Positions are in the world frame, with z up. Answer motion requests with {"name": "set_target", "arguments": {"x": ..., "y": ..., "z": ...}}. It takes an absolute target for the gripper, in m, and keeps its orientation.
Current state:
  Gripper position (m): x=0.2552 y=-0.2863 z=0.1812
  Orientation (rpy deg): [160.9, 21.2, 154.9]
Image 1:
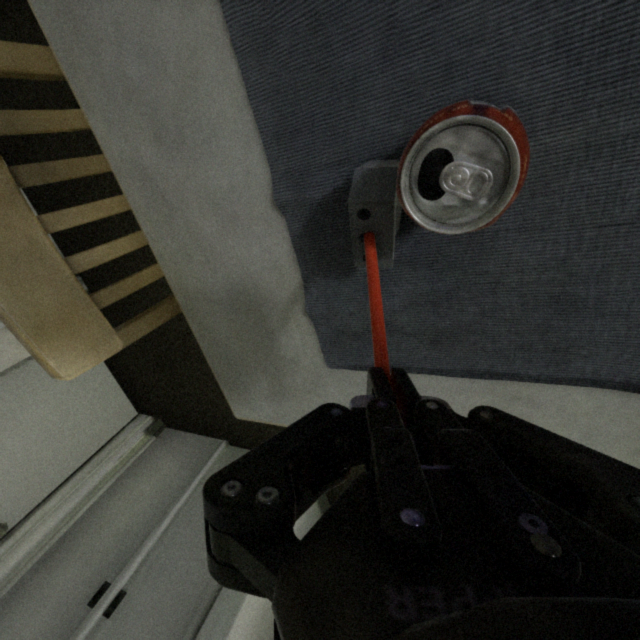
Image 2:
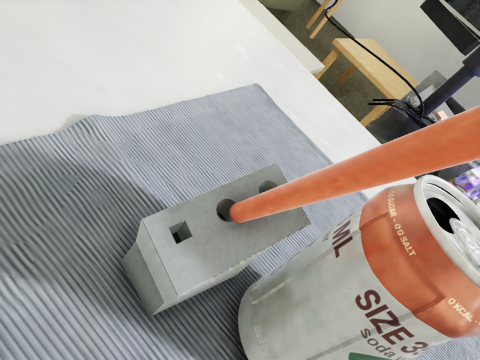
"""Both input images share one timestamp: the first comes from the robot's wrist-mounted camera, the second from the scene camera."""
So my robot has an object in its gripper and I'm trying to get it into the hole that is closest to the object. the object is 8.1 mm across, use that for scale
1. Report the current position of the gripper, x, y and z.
x=0.2552 y=-0.2863 z=0.1812
